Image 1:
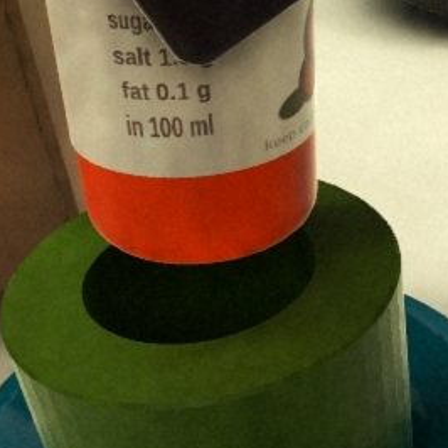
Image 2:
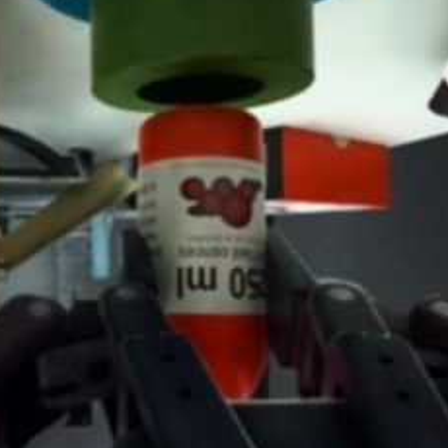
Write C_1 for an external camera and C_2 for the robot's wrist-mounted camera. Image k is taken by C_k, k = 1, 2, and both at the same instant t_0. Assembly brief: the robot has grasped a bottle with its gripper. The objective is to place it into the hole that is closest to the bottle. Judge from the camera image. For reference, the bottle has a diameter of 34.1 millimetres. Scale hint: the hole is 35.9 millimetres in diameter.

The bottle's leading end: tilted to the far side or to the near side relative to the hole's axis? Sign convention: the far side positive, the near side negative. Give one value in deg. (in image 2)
6

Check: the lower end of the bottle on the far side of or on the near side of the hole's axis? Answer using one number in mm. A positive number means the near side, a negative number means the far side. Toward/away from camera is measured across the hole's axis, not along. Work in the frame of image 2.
2

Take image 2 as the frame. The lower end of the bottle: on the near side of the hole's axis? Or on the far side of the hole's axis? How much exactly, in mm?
2 mm to the near side
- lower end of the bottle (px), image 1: (203, 214)
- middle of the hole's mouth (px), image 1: (198, 269)
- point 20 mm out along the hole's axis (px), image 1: (173, 151)
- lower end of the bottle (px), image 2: (199, 120)
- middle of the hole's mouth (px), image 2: (199, 91)
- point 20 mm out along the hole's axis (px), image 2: (200, 161)
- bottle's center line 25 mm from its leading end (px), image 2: (199, 208)
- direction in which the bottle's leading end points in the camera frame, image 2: [0.02, -0.99, 0.13]
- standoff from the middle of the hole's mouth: 9 mm
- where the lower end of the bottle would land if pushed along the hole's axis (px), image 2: (198, 89)
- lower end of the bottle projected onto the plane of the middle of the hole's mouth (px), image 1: (213, 263)
